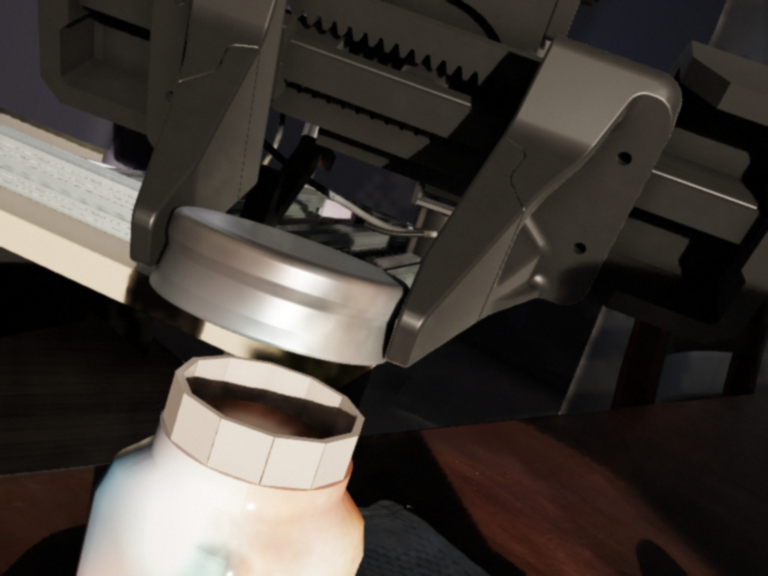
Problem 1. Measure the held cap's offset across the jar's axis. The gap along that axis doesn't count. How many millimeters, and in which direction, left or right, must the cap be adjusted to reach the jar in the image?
4.3 mm, right

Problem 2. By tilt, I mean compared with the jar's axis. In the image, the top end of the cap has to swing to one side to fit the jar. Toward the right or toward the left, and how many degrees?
Toward the left, 1.5°

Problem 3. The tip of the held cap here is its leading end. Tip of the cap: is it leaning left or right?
Left.

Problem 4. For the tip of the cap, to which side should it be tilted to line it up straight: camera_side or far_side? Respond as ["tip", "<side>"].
["tip", "far_side"]

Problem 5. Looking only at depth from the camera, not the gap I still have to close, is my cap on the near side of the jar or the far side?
It's on the near side.

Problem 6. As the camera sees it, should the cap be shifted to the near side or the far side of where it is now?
the far side

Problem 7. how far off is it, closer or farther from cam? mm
closer, 8.7 mm
